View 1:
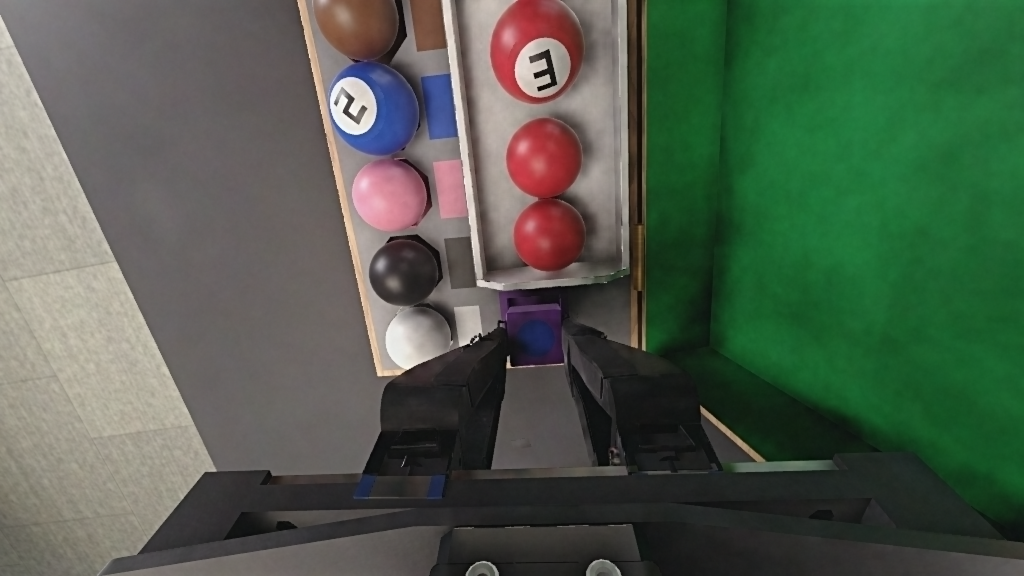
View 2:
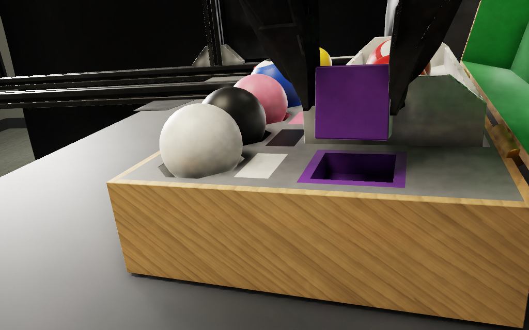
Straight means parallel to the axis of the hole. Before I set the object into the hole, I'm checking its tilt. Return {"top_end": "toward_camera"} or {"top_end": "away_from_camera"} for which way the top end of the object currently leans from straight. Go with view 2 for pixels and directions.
{"top_end": "away_from_camera"}
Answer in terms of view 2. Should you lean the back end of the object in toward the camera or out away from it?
toward
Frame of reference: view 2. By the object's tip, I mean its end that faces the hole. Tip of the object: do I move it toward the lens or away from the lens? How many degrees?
Away from the lens, 13°
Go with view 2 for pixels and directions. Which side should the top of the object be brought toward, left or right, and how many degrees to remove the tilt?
Left, 2°
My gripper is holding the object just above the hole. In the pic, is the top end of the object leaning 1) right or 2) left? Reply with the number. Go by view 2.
1
